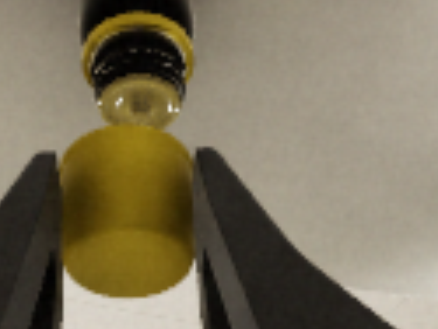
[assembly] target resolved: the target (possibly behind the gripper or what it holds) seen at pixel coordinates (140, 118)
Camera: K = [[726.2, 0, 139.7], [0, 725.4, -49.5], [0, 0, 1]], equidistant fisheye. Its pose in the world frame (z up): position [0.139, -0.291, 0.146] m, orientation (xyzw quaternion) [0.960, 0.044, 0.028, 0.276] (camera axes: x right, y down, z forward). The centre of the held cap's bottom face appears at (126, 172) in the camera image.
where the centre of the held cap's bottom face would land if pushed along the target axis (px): (125, 93)
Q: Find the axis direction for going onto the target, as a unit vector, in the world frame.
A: [0.00, 0.00, -1.00]
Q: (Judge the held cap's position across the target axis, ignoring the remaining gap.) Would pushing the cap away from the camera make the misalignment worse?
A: No
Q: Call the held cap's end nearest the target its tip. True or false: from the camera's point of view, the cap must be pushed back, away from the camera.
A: True
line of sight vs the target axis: 45°
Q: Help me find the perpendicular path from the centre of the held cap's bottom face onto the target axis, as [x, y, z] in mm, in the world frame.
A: [3.4, -6.3, 0.0]
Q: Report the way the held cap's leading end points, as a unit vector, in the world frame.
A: [0.01, -0.05, -1.00]
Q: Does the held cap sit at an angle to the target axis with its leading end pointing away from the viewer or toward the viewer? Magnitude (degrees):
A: 3° away
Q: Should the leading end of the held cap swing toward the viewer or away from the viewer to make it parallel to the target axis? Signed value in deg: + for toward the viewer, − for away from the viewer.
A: 3
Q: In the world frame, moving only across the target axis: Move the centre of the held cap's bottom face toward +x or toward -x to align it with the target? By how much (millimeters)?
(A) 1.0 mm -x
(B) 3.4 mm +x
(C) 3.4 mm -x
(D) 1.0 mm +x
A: B
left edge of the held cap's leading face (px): (59, 173)
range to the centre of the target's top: 13.6 cm
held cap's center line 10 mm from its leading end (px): (127, 219)
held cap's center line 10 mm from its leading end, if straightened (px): (127, 221)
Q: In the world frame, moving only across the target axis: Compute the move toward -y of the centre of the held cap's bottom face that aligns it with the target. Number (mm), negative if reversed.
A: 6.3
